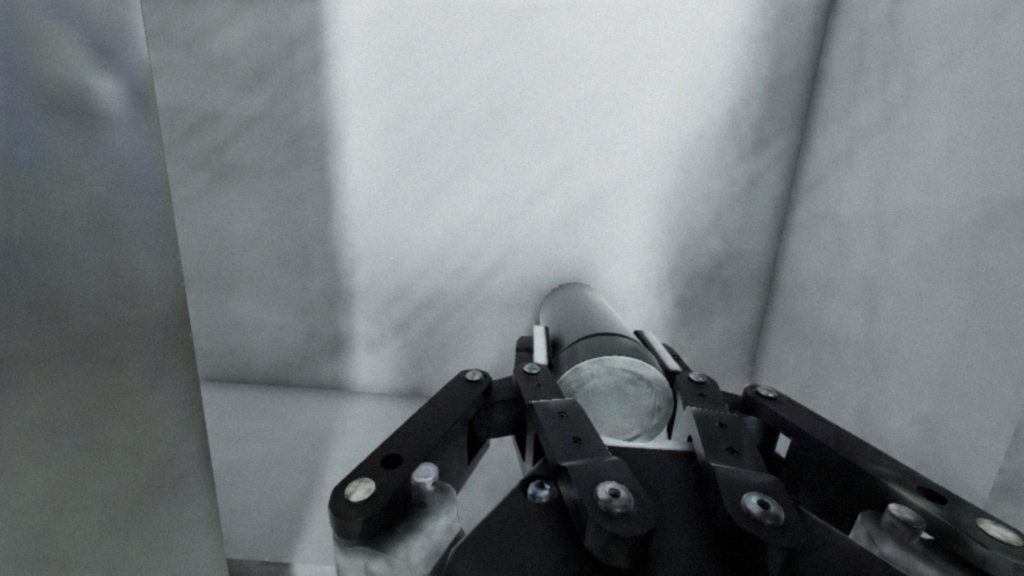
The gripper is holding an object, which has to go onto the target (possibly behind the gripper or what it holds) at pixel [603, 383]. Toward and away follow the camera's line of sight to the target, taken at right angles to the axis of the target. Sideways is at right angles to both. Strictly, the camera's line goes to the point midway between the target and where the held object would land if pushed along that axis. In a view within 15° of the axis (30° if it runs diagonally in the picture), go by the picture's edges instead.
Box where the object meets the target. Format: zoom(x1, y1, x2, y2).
zoom(480, 260, 670, 450)
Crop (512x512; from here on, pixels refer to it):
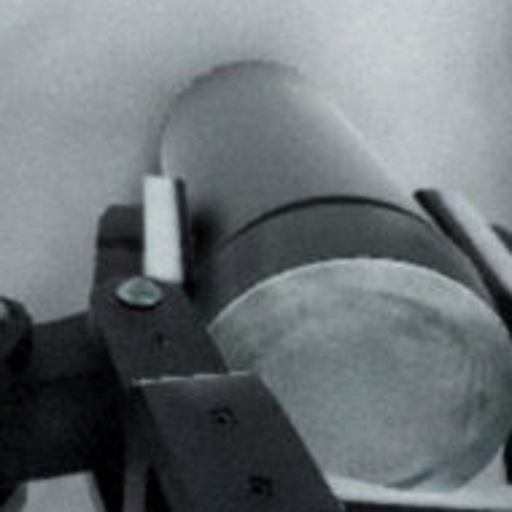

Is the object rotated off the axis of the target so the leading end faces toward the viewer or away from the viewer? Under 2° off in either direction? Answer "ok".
Toward

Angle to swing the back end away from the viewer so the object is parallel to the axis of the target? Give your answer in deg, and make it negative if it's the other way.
-9

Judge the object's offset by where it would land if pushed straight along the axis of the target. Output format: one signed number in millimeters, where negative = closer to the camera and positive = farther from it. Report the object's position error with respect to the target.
-2.3

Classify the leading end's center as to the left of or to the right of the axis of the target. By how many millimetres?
Left, 0.1 mm

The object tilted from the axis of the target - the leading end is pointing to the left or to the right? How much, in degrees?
Right, 6°

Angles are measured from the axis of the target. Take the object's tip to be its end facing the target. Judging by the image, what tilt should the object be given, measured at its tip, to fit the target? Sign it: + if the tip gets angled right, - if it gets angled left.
-6°

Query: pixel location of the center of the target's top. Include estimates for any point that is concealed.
(332, 332)

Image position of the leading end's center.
(332, 334)

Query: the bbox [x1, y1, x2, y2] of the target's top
[186, 195, 480, 461]

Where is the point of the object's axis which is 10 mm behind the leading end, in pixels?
(345, 385)

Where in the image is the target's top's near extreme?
(278, 205)

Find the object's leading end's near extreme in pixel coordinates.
(278, 213)

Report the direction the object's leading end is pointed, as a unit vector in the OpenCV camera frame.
[0.06, -0.40, 0.92]

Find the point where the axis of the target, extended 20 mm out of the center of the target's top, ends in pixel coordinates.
(365, 411)

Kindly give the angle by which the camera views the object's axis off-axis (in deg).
39°

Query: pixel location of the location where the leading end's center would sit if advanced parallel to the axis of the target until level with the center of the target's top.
(325, 318)

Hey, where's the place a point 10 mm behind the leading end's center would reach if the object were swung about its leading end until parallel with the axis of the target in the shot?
(348, 373)

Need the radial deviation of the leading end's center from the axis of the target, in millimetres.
2.3 mm
